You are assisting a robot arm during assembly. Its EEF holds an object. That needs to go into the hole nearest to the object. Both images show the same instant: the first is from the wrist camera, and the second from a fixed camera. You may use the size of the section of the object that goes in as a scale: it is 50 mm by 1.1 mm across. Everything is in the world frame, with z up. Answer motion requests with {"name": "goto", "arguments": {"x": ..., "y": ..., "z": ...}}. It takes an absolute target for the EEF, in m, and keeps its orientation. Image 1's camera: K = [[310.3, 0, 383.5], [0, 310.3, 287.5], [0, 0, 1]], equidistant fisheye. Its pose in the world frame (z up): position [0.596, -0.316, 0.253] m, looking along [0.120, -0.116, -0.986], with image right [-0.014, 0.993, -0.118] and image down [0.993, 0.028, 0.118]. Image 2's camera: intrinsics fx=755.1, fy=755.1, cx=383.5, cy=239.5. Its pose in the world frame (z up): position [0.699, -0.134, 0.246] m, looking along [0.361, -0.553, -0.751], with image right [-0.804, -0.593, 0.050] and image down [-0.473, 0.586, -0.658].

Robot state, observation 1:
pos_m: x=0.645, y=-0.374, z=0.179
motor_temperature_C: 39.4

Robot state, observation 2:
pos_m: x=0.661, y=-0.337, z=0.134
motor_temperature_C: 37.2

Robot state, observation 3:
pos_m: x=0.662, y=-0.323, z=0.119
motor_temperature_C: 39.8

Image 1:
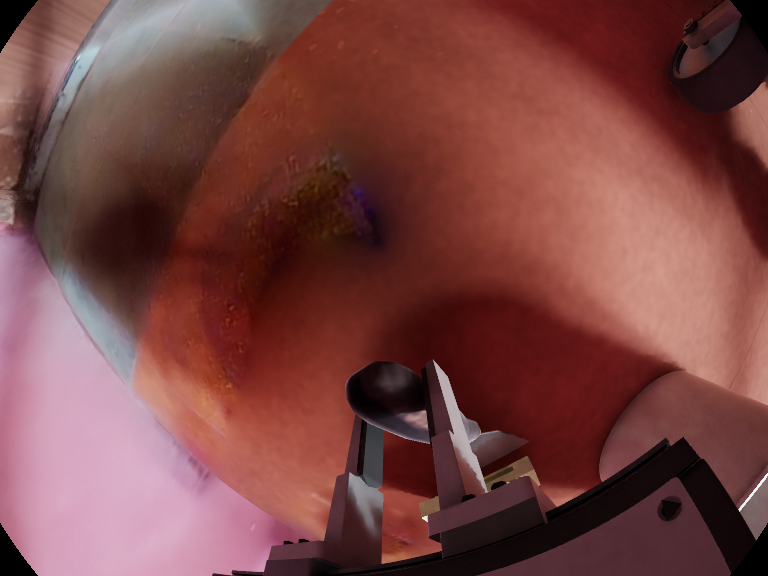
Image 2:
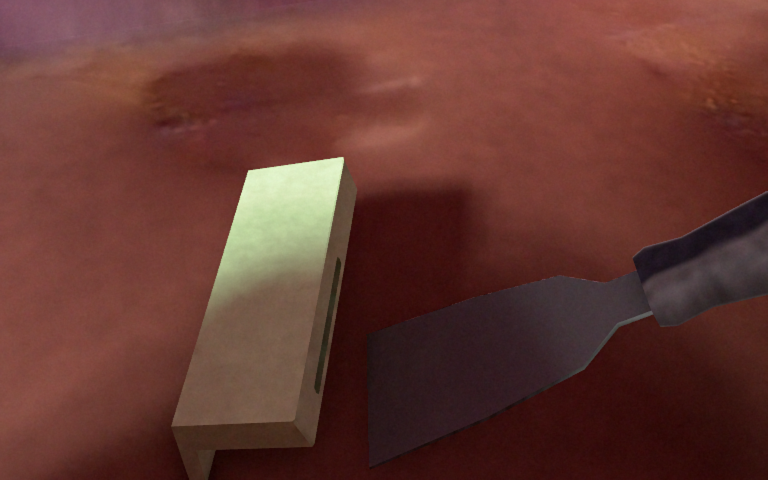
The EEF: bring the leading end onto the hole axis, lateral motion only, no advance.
{"name": "goto", "arguments": {"x": 0.677, "y": -0.342, "z": 0.128}}
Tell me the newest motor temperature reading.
39.8 C
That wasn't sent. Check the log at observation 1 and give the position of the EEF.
x=0.645, y=-0.374, z=0.179
